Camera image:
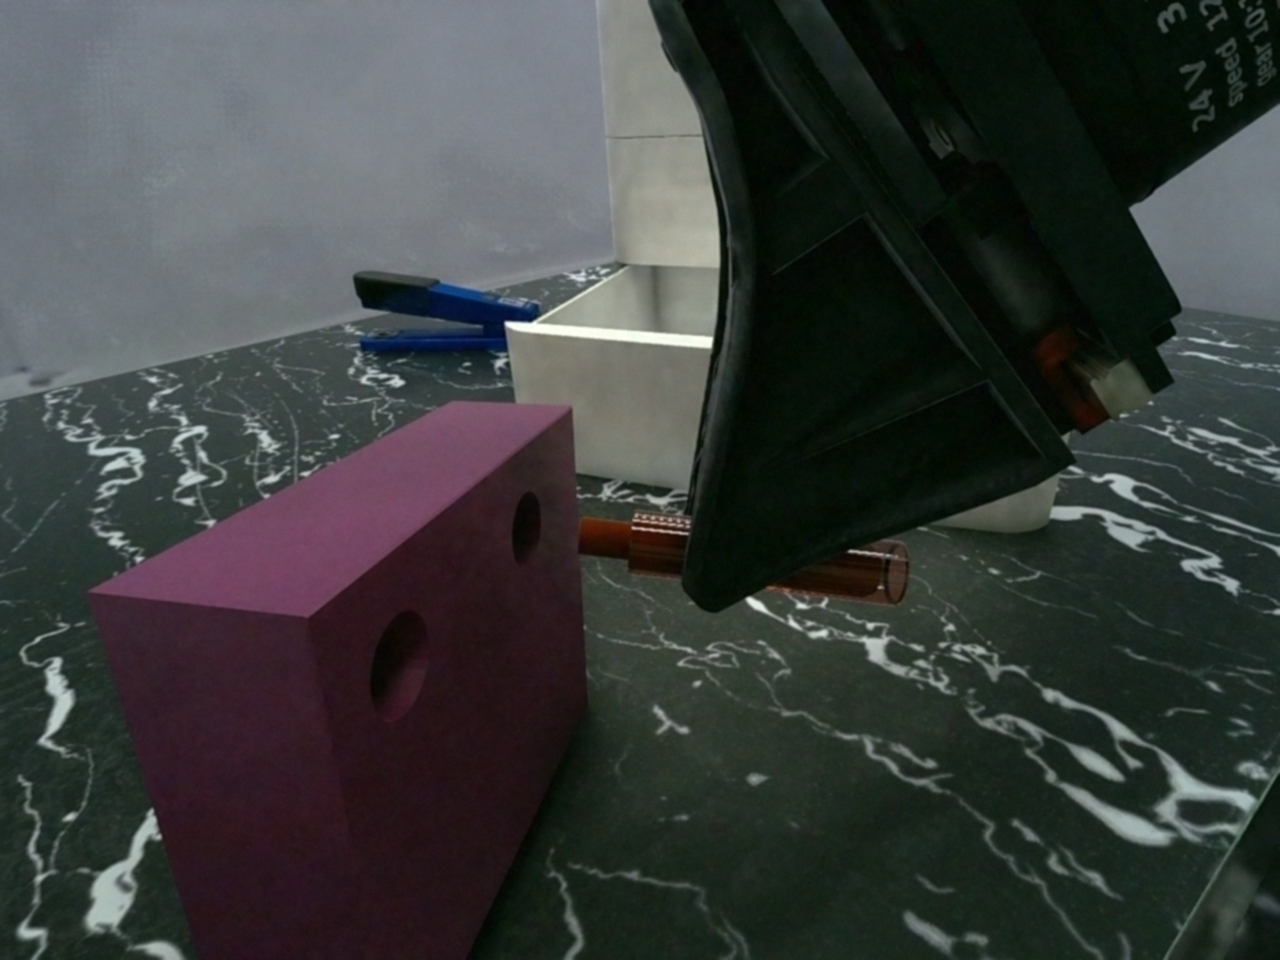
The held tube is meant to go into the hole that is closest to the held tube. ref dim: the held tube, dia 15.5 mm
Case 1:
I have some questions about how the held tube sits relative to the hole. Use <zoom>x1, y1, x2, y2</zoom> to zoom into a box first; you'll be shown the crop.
<zoom>470, 400, 780, 710</zoom>
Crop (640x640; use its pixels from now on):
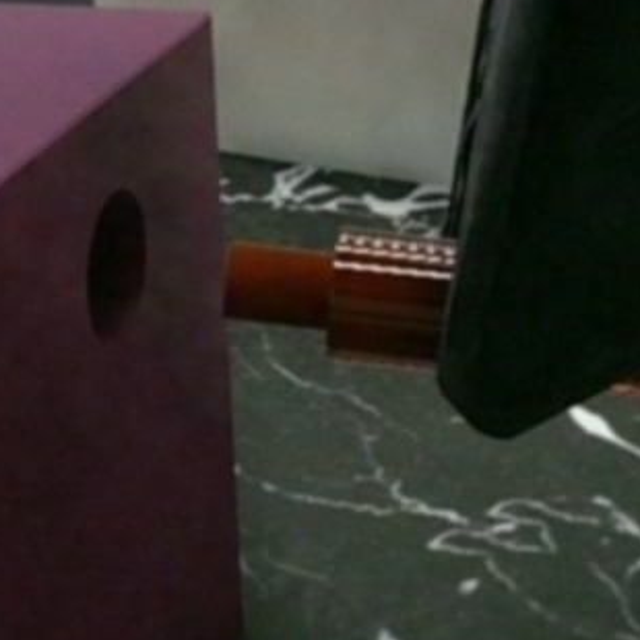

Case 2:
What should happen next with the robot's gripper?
Tilt the held tube's tail end 2° toward the top of the picture and 13° toward the viewer, pivoting on its leading end. Move the held tube 4 mm away from the viewer. Then slide it straight in.

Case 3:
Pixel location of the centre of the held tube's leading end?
(228,279)

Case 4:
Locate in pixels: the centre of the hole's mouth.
(118,267)

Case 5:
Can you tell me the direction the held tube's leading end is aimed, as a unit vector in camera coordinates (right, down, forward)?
[-0.99, -0.12, 0.00]

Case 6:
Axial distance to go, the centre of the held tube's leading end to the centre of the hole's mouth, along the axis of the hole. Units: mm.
15 mm

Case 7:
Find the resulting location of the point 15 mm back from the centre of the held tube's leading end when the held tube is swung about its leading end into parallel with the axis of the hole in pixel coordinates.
(353,289)

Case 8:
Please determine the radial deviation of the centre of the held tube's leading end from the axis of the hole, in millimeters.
4
